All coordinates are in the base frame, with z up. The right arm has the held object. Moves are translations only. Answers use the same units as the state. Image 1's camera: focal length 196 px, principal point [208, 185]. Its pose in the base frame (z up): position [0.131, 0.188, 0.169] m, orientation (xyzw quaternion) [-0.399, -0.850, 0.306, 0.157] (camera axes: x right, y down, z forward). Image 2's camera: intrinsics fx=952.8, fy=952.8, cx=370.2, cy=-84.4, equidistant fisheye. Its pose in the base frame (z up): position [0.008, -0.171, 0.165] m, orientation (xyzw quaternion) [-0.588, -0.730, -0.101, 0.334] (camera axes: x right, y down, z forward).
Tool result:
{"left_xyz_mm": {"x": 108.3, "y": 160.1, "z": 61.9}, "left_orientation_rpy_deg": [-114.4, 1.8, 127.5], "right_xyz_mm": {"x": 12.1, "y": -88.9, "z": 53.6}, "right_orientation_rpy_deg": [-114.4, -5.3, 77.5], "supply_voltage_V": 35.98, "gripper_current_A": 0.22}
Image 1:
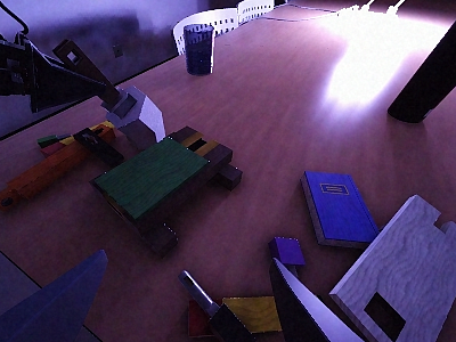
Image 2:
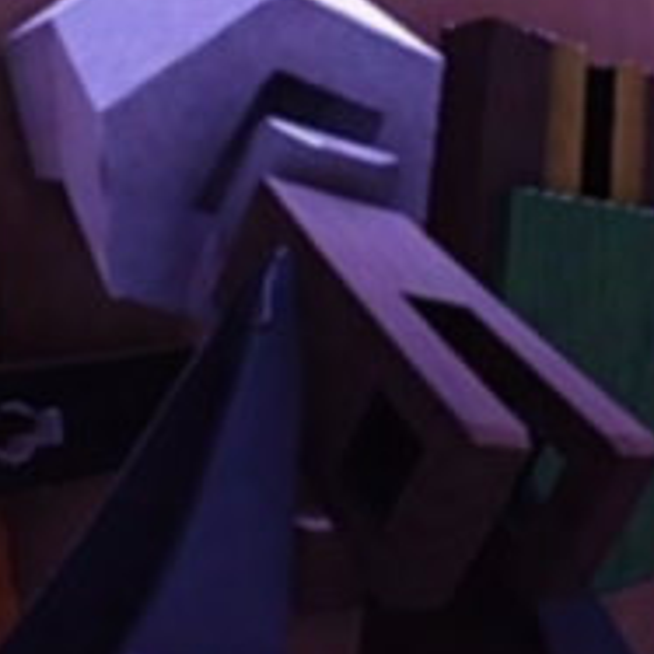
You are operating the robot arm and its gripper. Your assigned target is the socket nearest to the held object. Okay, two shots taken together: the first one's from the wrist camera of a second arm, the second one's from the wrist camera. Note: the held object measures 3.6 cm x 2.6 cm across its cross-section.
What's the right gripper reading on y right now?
-88.9
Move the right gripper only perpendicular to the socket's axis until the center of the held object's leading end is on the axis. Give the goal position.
{"x": 9.3, "y": -86.2, "z": 55.3}
